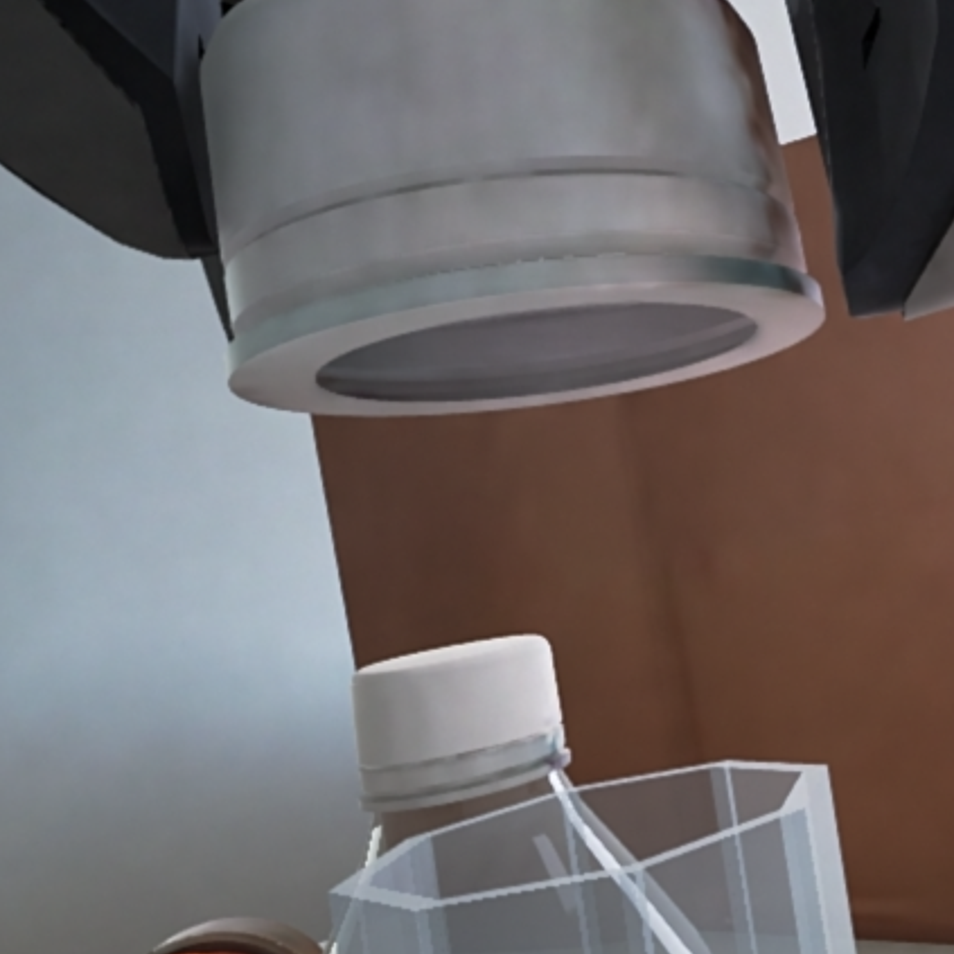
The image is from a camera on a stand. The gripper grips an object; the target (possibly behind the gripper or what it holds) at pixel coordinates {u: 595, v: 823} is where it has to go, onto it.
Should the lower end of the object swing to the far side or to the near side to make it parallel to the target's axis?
Far side
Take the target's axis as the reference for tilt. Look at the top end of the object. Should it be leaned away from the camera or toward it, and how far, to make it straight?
Toward the camera, 5.7 degrees
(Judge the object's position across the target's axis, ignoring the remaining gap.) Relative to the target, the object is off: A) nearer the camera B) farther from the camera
B
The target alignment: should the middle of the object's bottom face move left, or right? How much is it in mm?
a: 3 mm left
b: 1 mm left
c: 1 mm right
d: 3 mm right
b
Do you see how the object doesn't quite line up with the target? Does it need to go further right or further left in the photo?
It needs to go further left.
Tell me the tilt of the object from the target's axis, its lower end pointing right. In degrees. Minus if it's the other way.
-0.3
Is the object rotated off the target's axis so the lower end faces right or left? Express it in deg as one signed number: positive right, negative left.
-0.3
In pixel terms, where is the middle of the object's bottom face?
(546, 356)
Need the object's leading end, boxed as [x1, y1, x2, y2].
[226, 281, 824, 416]
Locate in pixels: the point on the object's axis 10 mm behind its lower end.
(524, 197)
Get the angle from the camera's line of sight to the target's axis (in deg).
78.9
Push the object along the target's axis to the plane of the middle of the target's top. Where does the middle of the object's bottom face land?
(613, 809)
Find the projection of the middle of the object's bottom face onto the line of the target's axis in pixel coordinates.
(526, 354)
